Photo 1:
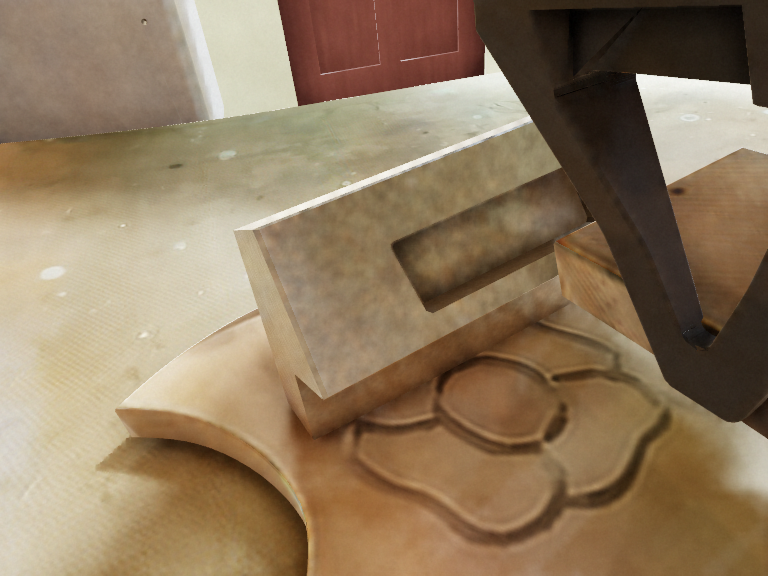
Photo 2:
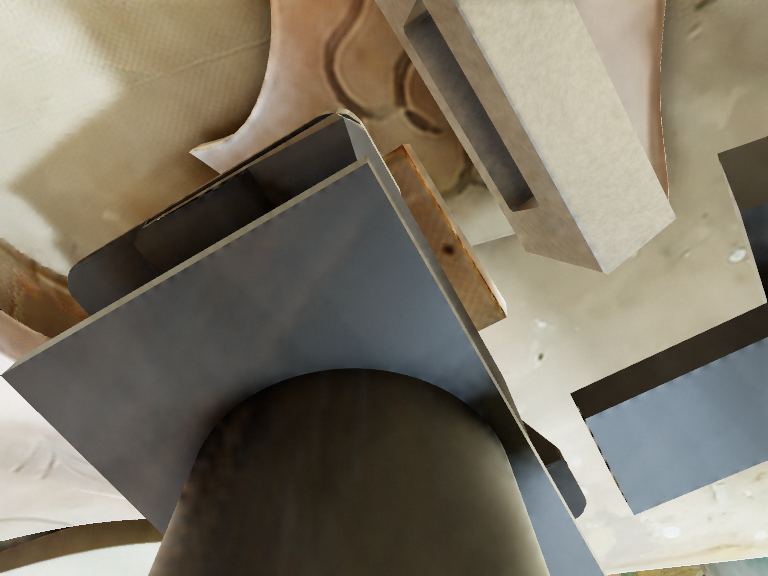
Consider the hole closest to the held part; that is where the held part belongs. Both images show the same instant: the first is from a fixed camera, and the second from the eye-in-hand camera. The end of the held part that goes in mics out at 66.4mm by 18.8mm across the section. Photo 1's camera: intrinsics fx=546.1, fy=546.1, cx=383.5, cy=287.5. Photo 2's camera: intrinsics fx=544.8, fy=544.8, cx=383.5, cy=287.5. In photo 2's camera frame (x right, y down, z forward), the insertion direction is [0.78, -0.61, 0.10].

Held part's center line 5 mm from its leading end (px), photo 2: (446, 238)
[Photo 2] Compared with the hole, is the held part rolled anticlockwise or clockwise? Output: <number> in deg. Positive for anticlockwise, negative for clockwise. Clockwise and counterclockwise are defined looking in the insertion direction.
1.1
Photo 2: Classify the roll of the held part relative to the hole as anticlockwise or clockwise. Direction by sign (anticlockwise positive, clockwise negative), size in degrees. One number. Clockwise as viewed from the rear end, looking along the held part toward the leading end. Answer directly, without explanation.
1.1
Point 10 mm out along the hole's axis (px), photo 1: (539, 230)
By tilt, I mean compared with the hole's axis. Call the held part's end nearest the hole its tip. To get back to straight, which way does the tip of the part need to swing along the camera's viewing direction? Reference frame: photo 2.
Away from the camera
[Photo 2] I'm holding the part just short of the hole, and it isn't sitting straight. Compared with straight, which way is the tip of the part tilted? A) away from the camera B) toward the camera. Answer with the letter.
B
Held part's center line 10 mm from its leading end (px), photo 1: (690, 235)
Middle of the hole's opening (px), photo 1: (513, 230)
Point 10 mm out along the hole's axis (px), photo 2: (444, 138)
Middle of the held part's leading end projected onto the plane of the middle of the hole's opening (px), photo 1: (597, 220)
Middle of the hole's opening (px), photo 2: (471, 118)
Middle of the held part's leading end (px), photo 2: (460, 231)
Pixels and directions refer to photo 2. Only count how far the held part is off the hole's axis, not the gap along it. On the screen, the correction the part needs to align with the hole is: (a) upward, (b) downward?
(a) upward
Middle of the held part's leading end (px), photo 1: (653, 219)
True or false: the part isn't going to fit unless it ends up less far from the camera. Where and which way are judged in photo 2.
True
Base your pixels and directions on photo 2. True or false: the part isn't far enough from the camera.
False
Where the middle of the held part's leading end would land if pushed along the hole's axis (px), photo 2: (505, 195)
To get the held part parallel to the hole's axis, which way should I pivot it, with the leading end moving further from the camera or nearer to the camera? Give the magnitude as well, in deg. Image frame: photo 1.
7.4° further
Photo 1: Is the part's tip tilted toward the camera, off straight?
Yes.
